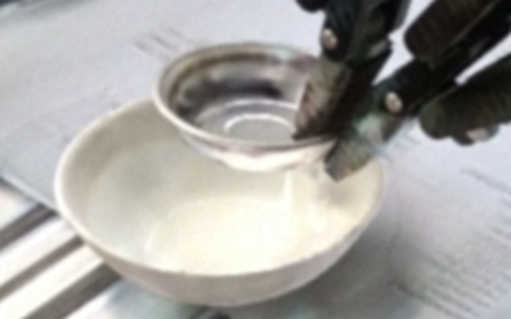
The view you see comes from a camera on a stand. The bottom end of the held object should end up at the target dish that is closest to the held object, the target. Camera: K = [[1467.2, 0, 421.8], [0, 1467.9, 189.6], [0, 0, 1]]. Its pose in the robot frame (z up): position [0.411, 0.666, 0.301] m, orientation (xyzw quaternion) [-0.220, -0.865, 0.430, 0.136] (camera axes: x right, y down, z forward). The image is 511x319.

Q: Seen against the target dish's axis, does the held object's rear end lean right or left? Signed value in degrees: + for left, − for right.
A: -4

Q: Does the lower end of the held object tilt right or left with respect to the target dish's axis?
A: Left

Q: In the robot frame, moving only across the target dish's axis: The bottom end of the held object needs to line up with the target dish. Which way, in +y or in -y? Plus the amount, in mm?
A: -y, 5.2 mm

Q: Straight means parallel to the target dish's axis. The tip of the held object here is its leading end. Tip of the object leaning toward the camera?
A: Yes

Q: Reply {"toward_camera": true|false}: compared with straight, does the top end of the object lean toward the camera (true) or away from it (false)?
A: {"toward_camera": false}

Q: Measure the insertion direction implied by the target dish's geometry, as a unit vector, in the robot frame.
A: [0.00, 0.00, -1.00]

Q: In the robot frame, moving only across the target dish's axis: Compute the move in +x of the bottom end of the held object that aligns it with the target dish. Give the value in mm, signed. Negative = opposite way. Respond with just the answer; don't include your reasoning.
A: 10.9

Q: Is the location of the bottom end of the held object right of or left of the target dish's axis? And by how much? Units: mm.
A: Right, 12.1 mm

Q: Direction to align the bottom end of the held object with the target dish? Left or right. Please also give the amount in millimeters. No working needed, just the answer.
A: Left, 12.1 mm

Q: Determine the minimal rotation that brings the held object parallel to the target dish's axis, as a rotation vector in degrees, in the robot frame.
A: [-2, 5, 0]
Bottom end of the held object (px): [260, 135]
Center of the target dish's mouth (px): [221, 173]
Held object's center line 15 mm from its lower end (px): [262, 91]
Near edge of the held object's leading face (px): [262, 176]
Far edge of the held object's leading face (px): [257, 96]
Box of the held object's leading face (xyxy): [181, 97, 337, 176]
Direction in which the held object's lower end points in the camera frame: [-0.11, 0.84, 0.53]
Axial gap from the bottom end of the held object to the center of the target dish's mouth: 14.3 mm
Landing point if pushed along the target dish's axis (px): [261, 173]
